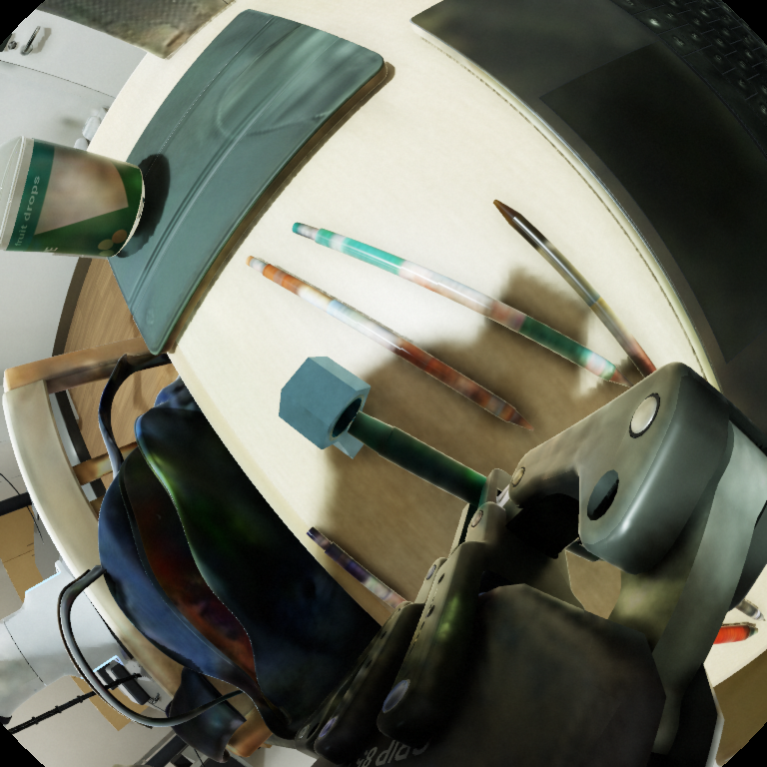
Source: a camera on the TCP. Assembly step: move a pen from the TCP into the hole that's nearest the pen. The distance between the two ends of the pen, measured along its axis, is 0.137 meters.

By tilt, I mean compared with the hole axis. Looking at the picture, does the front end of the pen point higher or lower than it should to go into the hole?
lower
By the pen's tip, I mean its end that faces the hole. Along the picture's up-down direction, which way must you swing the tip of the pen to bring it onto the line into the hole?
Upward
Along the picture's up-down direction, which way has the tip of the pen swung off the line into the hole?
Downward
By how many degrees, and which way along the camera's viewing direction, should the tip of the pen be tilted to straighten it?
13° away from the camera
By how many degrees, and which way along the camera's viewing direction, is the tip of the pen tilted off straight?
13° toward the camera
